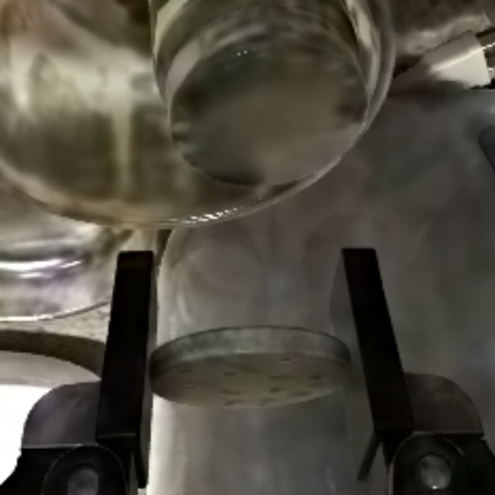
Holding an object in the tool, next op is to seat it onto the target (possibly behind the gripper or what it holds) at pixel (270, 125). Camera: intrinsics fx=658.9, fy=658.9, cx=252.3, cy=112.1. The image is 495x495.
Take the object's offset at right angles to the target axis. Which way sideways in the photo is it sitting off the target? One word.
left
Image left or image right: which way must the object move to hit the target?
Image right
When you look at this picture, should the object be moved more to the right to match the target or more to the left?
right
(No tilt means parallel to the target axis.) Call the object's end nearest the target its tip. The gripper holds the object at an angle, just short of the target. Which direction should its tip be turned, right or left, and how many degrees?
Left, 5 degrees
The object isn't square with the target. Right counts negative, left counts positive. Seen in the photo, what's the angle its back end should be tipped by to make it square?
-5°
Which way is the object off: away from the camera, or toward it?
away
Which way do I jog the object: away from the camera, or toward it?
toward
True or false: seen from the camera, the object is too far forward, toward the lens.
False
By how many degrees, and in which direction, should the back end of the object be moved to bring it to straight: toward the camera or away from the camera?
9°, toward the camera
